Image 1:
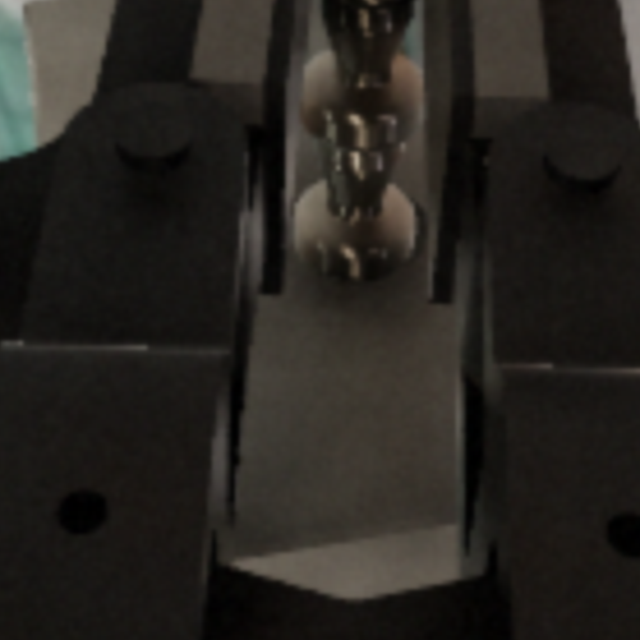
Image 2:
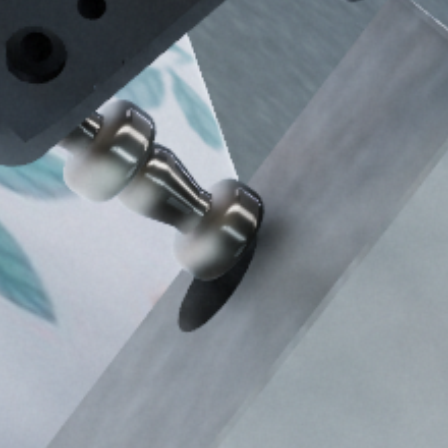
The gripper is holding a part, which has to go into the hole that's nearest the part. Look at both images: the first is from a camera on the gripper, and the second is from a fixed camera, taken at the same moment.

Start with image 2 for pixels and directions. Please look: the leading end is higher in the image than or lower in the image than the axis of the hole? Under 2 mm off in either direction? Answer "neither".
higher
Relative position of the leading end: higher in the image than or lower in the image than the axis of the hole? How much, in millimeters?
higher, 4.7 mm
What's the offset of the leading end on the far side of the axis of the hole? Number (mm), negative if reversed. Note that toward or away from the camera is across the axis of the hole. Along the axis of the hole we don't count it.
-2.6
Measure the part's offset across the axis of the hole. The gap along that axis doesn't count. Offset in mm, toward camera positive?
2.6 mm
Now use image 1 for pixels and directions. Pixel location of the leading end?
[353, 250]
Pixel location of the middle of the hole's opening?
[360, 227]
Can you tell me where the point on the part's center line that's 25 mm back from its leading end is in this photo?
[364, 40]
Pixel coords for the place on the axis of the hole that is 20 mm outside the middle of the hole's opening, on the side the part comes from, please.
[367, 65]
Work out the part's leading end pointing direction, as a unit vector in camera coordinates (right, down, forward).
[-0.06, 0.83, 0.55]
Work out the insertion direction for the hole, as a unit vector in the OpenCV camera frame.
[-0.05, 0.84, 0.54]
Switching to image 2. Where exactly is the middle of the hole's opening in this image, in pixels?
[217, 278]
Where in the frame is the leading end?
[237, 242]
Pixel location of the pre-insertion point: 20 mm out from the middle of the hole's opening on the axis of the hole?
[80, 184]
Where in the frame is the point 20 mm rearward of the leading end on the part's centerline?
[99, 144]
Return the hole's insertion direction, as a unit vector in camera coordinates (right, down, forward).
[0.77, 0.54, 0.33]
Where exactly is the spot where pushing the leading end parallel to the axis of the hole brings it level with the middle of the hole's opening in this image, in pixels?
[246, 249]
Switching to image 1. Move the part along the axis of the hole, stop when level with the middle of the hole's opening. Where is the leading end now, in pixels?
[352, 261]
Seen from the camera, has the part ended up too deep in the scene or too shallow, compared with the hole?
Too shallow
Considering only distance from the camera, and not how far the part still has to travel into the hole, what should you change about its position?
Move it farther from the camera
